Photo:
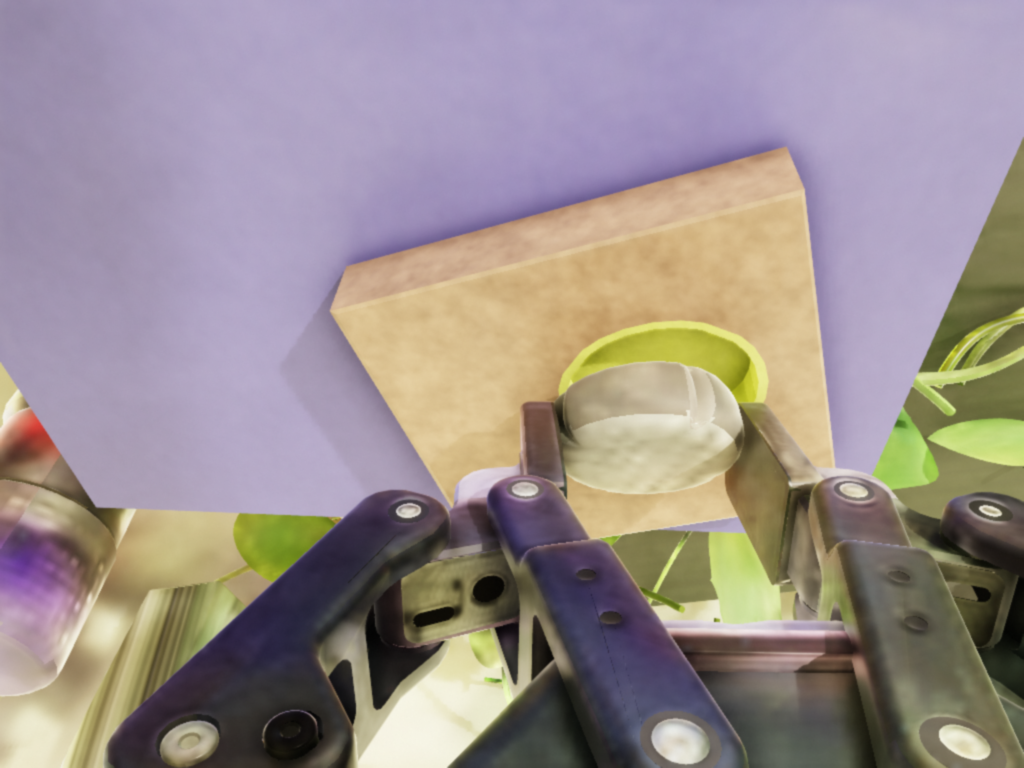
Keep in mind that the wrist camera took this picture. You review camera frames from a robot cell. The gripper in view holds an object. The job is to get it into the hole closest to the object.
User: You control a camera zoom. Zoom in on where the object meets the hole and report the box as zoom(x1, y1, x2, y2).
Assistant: zoom(380, 200, 830, 650)
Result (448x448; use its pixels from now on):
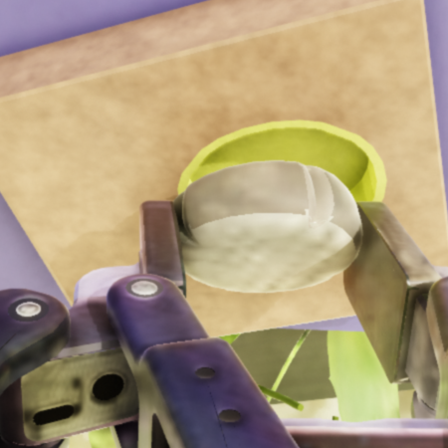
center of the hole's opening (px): (280, 192)
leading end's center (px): (257, 200)
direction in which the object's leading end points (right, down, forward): [0.00, -0.82, 0.58]
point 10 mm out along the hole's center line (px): (284, 224)
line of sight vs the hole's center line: 44 degrees
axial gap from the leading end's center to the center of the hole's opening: 5.2 mm
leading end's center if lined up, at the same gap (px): (282, 208)
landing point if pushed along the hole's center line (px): (256, 184)
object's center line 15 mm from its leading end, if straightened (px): (262, 251)
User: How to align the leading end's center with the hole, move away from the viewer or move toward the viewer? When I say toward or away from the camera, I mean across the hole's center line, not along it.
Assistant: away
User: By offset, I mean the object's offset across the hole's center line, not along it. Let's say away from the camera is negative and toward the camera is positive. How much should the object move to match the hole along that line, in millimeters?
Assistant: -3.2 mm
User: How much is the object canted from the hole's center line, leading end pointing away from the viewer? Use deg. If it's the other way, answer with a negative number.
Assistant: -12
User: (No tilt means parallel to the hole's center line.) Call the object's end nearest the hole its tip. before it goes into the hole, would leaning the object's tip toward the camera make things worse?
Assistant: yes
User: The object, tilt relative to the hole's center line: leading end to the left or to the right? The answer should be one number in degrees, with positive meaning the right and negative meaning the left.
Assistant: -1
